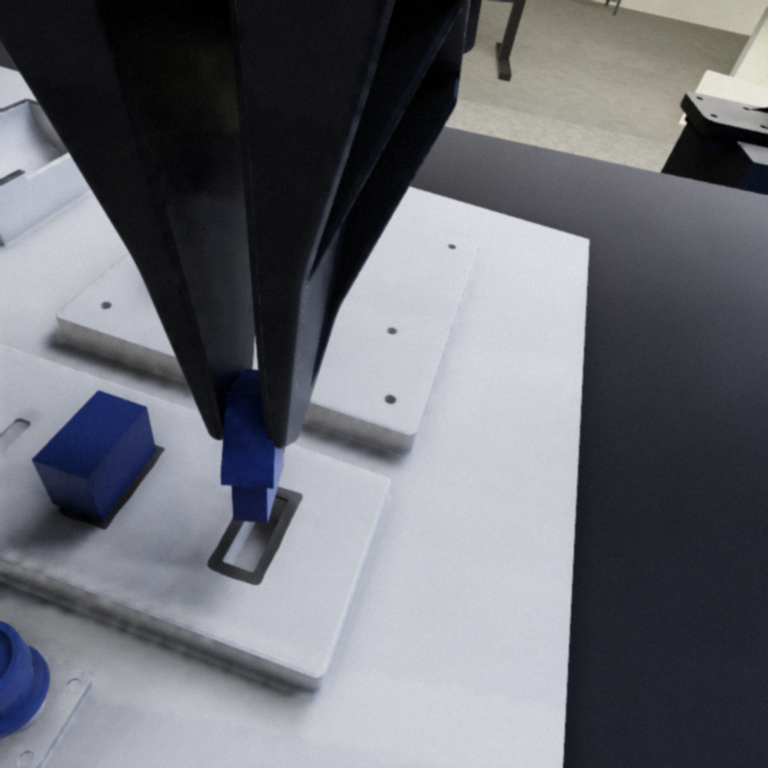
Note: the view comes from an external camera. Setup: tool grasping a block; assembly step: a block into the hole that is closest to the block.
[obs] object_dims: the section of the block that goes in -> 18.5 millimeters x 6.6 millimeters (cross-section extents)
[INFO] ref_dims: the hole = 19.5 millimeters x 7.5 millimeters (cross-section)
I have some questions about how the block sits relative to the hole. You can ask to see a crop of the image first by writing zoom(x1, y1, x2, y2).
zoom(80, 380, 370, 670)
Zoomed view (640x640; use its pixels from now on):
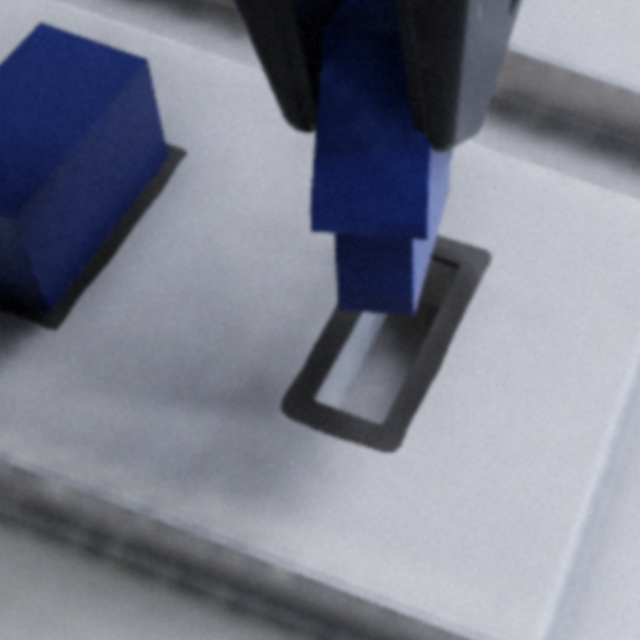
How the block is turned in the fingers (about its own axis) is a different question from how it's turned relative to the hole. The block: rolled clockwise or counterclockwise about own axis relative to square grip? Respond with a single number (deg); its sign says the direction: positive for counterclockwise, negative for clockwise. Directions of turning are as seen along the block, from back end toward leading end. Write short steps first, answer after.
Across its leading end, its midline runs from [362, 243] to [433, 248]
Square in the fingers, that would run from [363, 240] to [432, 250]
So it's rolled about 6° counterclockwise
=> 6
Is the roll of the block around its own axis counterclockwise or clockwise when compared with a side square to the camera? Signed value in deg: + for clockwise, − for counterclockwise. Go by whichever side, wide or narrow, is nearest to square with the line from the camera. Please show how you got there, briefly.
Across its leading end, its midline runs from [362, 243] to [433, 248]
Square to the camera, that would run from [361, 248] to [433, 243]
So it's rolled about 12° clockwise
=> 12
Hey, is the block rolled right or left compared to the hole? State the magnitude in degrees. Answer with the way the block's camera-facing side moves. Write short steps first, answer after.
Across its leading end, its midline runs from [362, 243] to [433, 248]
Matched to the hole, that would run from [365, 238] to [430, 253]
So it's rolled about 14° right
=> Right, 14 deg
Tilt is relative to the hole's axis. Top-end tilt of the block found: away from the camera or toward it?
The top end is tilted 19° away from the camera.
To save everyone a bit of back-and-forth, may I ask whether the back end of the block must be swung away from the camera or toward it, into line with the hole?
Toward
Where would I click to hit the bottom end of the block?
[397, 245]
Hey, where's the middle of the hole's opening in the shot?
[390, 329]
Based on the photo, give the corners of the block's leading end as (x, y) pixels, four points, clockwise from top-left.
[383, 185], [449, 190], [414, 315], [337, 310]
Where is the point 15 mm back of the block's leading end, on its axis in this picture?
[394, 111]
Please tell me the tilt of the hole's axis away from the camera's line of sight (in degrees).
29 deg
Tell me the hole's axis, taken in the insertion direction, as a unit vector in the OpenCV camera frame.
[-0.16, 0.69, 0.71]
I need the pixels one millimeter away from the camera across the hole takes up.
8.8
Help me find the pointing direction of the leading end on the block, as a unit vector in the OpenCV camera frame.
[-0.08, 0.88, 0.46]
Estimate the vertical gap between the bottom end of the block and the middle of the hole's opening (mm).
14.8 mm
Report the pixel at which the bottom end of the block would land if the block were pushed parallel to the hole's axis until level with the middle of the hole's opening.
[397, 325]
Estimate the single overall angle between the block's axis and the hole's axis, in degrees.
19 deg
